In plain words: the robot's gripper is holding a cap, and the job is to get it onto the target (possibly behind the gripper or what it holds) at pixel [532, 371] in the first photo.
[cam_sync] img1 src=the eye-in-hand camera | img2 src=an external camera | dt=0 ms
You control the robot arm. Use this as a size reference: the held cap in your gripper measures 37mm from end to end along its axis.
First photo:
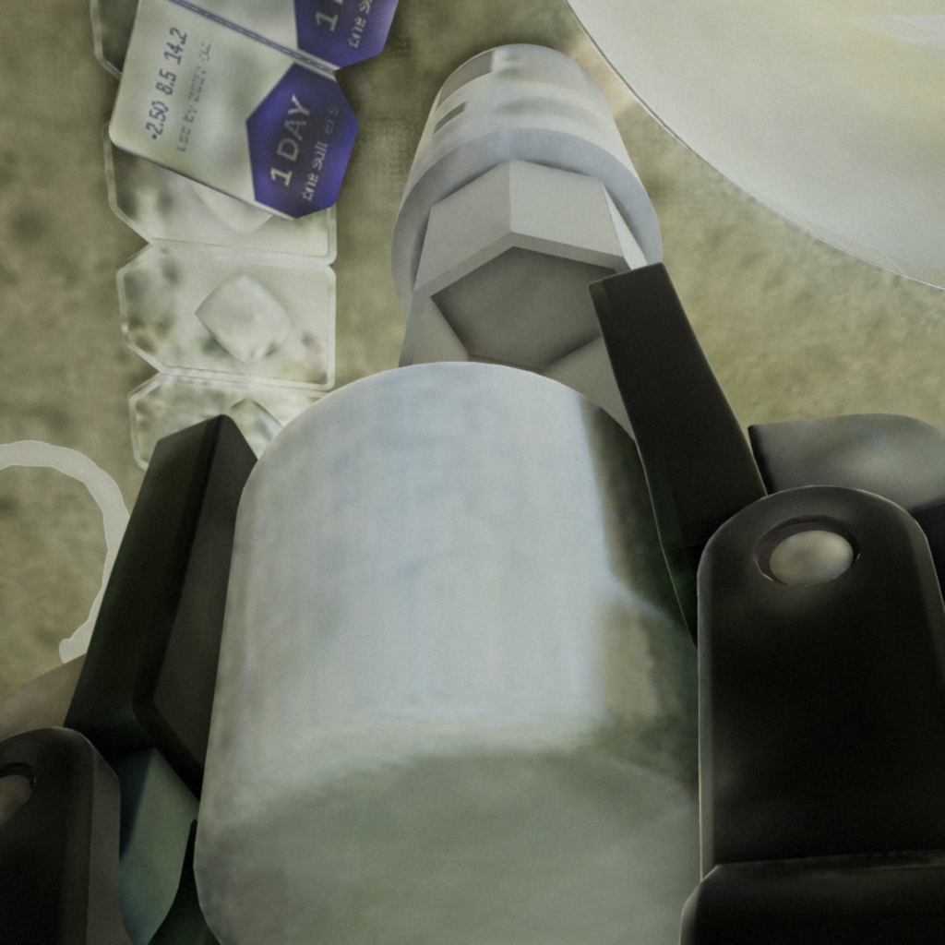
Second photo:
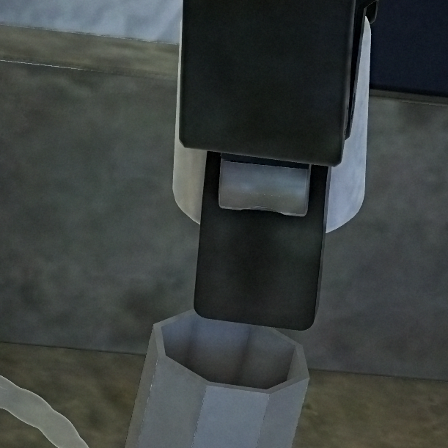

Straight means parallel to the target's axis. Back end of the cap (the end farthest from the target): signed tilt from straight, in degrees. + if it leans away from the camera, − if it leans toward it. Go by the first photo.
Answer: 9°
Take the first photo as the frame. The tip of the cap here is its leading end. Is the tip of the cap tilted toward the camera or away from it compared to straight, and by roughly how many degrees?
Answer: Toward the camera, 9°
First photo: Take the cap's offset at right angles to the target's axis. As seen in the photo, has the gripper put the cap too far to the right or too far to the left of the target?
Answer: It has put it too far to the left.
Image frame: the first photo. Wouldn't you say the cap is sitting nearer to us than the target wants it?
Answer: No
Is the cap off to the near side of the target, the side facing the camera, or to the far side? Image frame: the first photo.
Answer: far
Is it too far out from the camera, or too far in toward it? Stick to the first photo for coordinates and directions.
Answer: Too far out from the camera, 2.8 mm.
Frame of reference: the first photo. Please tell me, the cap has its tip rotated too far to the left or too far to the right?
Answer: Too far to the left.
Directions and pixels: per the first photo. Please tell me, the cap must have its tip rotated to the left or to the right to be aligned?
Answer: To the right.
